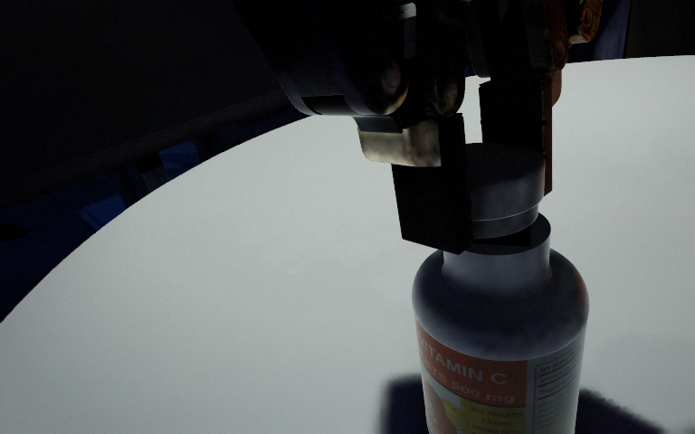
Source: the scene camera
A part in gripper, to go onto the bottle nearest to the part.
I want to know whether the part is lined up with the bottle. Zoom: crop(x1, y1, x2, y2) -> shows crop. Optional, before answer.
crop(330, 70, 570, 310)
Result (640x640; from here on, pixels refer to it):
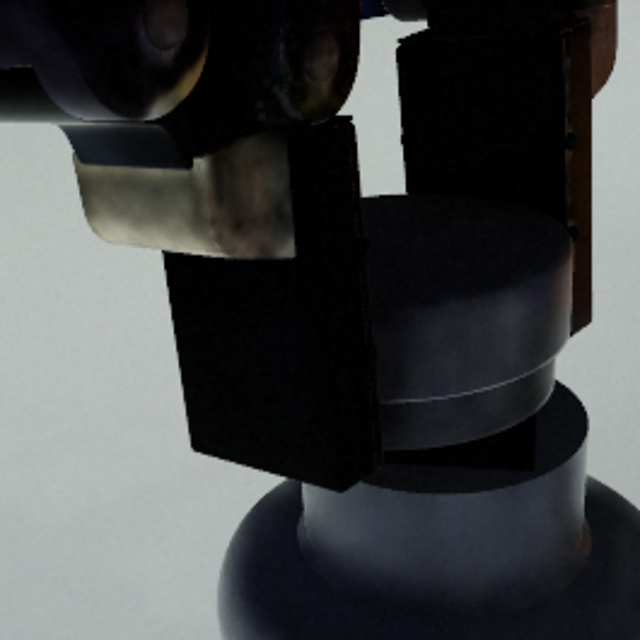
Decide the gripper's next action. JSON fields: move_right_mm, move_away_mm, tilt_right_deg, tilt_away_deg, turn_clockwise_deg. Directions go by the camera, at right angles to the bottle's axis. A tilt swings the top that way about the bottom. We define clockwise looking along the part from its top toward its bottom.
{"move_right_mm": 5.3, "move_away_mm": -5.0, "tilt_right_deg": 0, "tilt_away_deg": -3, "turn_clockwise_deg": 0}
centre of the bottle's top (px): (437, 416)
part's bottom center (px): (389, 377)
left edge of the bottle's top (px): (296, 418)
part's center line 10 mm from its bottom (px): (387, 300)
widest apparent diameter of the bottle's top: 289 px
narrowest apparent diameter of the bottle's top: 140 px
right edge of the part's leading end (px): (553, 373)
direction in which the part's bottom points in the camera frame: [0.15, 0.90, 0.41]
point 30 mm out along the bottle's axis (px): (435, 170)
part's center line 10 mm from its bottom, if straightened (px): (387, 302)
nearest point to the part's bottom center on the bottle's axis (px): (437, 397)
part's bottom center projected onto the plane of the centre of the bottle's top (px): (390, 396)
